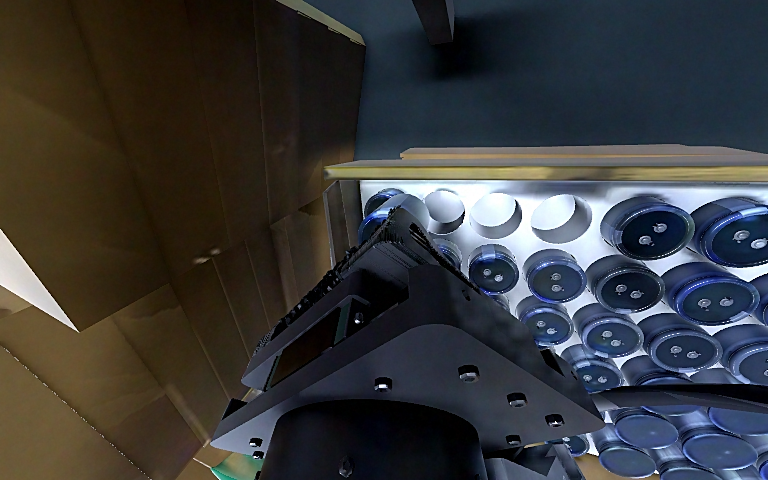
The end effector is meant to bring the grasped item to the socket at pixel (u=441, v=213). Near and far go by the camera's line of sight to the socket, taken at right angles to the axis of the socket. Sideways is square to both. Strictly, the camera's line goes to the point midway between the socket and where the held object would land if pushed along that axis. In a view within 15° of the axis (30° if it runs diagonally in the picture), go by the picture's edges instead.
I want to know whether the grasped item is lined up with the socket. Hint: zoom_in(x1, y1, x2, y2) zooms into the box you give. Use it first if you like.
zoom_in(360, 120, 500, 260)
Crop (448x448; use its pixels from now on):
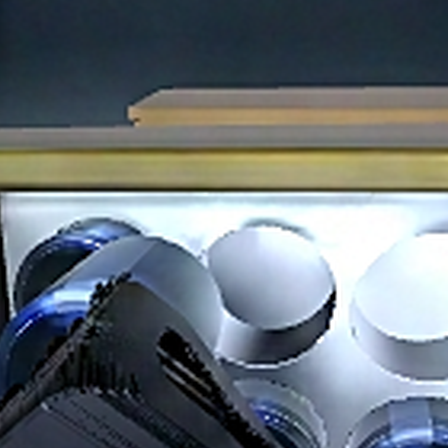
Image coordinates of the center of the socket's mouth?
(259, 298)
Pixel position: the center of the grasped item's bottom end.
(144, 312)
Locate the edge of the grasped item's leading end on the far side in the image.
(111, 374)
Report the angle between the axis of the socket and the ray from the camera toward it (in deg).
16.9
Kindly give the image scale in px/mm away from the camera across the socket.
3.6
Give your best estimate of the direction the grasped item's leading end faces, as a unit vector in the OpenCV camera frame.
[0.30, -0.37, 0.88]
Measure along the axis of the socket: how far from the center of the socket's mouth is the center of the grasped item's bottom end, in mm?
Can't tell exactly from this far: roughly 28 to 51 mm. A closer look would settle it.
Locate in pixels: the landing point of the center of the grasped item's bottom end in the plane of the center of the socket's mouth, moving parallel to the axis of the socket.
(172, 278)
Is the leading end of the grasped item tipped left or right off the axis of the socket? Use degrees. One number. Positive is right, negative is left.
-0.3
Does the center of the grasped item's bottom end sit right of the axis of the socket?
no
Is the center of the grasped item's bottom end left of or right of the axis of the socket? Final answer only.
left
